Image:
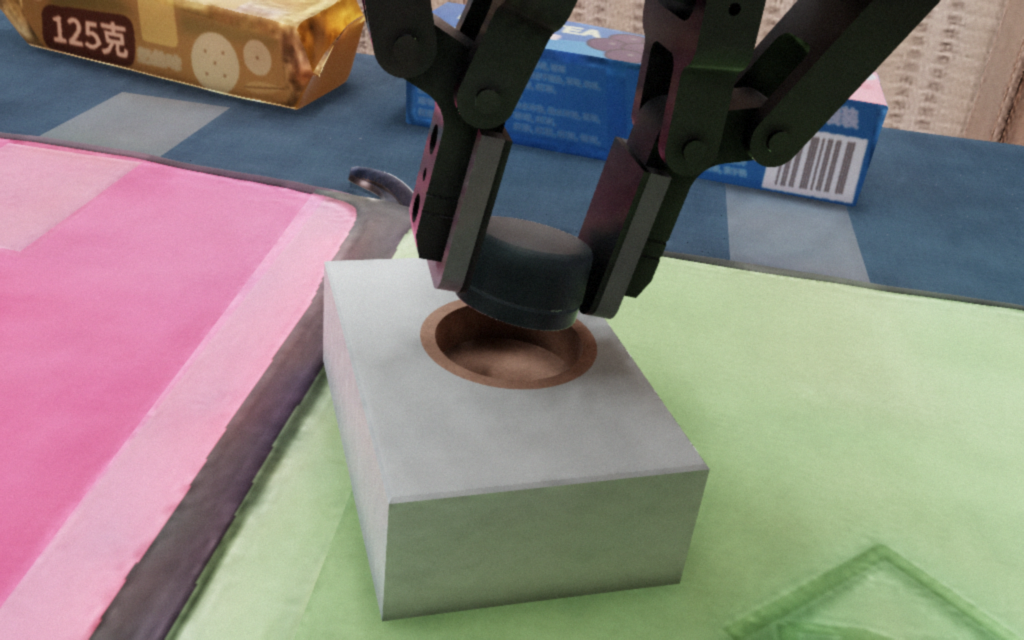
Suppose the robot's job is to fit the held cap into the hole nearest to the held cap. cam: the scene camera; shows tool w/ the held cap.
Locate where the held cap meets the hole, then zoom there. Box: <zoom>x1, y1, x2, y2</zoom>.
<zoom>350, 180, 640, 470</zoom>
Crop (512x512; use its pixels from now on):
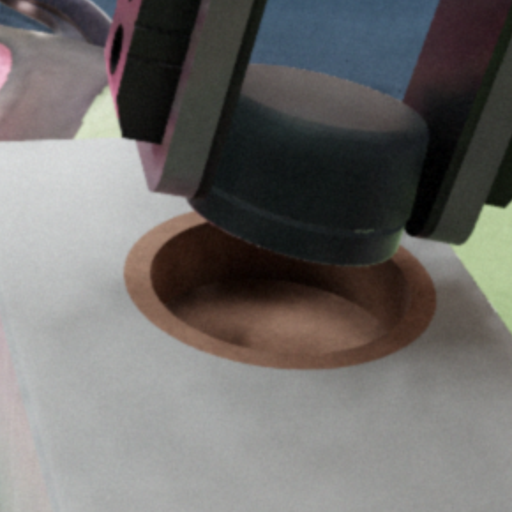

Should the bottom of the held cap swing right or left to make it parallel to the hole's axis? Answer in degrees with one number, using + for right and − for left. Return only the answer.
7

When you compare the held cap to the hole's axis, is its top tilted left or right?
Right

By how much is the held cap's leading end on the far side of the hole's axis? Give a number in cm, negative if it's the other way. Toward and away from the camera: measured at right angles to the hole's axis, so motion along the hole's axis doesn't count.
0.05

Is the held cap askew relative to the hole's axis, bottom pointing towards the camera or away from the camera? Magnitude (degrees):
Towards, 11°

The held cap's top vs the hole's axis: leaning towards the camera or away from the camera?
Away
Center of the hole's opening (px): (280, 280)
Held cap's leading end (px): (290, 223)
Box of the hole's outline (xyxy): [150, 216, 409, 353]
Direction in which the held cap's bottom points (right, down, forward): [-0.24, 0.92, 0.32]
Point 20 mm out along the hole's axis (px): (297, 148)
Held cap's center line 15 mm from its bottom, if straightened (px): (302, 122)
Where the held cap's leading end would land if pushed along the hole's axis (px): (283, 278)
